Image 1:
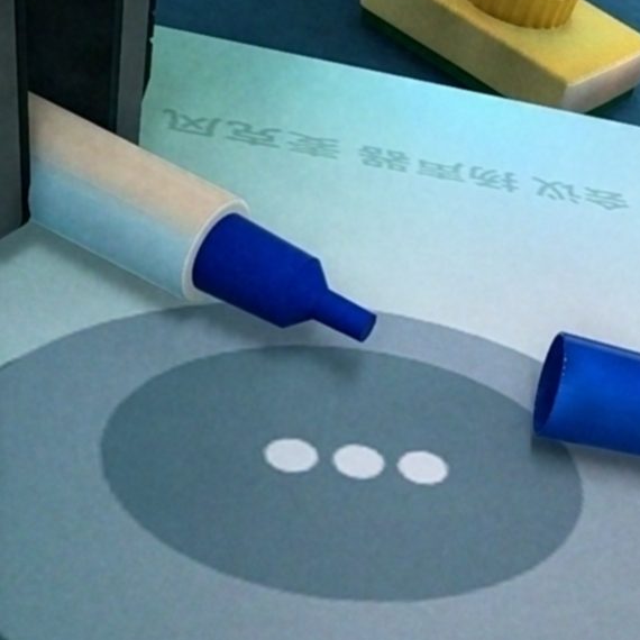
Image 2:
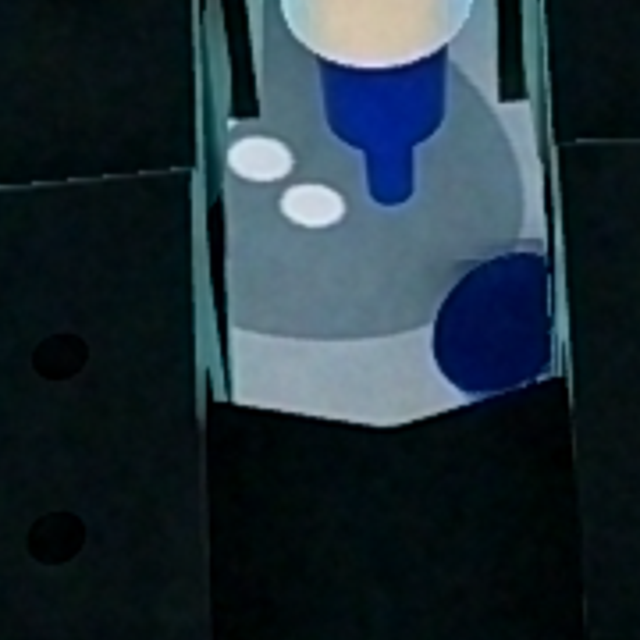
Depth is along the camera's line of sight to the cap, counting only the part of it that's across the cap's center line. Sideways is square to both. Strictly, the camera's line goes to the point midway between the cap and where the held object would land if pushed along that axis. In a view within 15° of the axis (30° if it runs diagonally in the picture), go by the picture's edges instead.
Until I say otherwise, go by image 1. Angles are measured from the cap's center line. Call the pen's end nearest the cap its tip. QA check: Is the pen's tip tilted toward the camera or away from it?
The tip is tilted 18° toward the camera.

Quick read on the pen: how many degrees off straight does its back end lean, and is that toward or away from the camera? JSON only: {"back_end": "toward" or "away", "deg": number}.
{"back_end": "away", "deg": 18}

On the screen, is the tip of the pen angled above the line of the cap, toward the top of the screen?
No

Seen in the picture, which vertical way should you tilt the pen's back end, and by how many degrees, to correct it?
Down, 13°

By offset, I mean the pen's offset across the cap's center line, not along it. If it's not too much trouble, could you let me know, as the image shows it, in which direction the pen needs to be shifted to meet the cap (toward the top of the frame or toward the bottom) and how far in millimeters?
Toward the bottom of the frame, 1.5 mm

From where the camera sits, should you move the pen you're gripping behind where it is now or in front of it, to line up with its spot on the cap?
Behind

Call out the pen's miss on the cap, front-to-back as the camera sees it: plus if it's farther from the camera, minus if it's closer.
-1.3 mm

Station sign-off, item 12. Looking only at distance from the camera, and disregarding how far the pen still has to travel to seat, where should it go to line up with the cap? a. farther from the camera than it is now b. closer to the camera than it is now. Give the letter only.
a
